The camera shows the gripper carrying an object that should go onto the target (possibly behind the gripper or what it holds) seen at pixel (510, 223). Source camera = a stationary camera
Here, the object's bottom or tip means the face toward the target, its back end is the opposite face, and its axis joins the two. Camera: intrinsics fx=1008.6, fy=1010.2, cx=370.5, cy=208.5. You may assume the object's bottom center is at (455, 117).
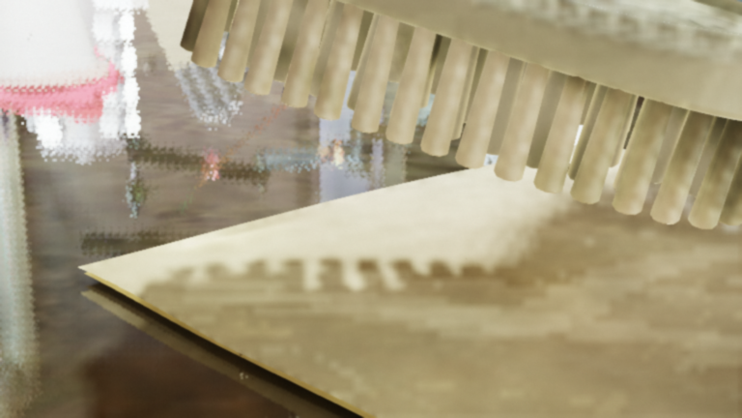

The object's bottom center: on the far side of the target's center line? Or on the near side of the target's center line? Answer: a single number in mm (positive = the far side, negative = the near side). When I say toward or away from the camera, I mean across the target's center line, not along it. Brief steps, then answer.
Bottom at (455, 117), target at (510, 223)
Gap along the axis ≈ 25.1 mm
Pushed straight on, it lands at (450, 252)
Its miss has a component of 31.0 px to the near side
Scale that way ≈ 1.58 px/mm
Offset = 31.0 / 1.58 = 19.6 mm
Answer: -19.6
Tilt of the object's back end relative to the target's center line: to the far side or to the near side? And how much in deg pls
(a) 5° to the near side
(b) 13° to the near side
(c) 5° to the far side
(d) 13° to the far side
b
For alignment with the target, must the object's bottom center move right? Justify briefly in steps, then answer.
Bottom at (455, 117), target at (510, 223)
Gap along the axis ≈ 25.1 mm
Pushed straight on, it lands at (450, 252)
Its miss has a component of 58.7 px left
Scale that way ≈ 5.22 px/mm
Offset = 58.7 / 5.22 = 11.2 mm
Answer: yes
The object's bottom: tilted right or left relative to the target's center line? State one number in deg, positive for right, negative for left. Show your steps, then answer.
Bottom at (455, 117)
10 mm back along its center line: (468, 65)
If it were straight, that would be at (456, 61)
The difference has a component of 12.0 px right
At about 5.79 px/mm, that's 12.0 / 5.79 = 2.1 mm
Its back end leans asin(2.1 / 10) = 12° that way, so its bottom points left
Answer: -12
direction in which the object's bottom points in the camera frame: [-0.19, 0.85, 0.50]
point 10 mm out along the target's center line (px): (513, 175)
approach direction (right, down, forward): [-0.01, 0.96, 0.28]
